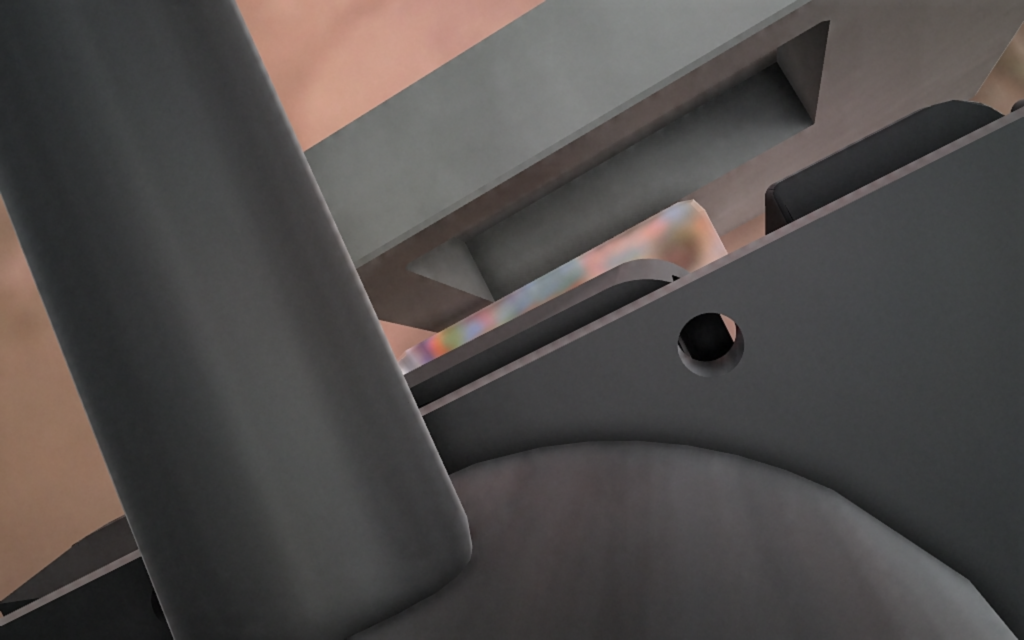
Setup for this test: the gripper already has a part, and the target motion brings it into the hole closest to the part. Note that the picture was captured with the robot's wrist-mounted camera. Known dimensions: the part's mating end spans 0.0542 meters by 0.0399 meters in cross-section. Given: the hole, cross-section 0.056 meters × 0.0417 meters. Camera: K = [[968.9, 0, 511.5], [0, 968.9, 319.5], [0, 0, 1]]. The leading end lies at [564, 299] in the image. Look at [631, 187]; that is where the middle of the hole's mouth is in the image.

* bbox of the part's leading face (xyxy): [389, 190, 712, 380]
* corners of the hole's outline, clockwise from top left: [400, 267], [830, 16], [814, 123], [496, 303]
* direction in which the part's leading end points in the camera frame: [-0.42, -0.87, 0.26]
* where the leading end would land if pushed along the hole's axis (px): [558, 287]
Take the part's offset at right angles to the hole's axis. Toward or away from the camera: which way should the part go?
Toward the camera
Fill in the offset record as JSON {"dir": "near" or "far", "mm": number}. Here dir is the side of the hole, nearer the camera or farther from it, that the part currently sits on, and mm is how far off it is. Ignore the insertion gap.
{"dir": "far", "mm": 35.6}
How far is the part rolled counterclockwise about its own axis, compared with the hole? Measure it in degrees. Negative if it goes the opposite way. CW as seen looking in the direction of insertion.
-1
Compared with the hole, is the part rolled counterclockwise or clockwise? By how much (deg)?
clockwise, 1°
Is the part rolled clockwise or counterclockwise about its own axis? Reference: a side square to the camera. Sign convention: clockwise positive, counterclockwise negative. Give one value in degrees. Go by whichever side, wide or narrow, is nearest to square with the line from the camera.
-7
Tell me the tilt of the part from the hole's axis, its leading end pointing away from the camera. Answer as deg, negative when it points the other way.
4
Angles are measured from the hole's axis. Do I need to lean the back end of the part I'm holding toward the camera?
No.
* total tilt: 4°
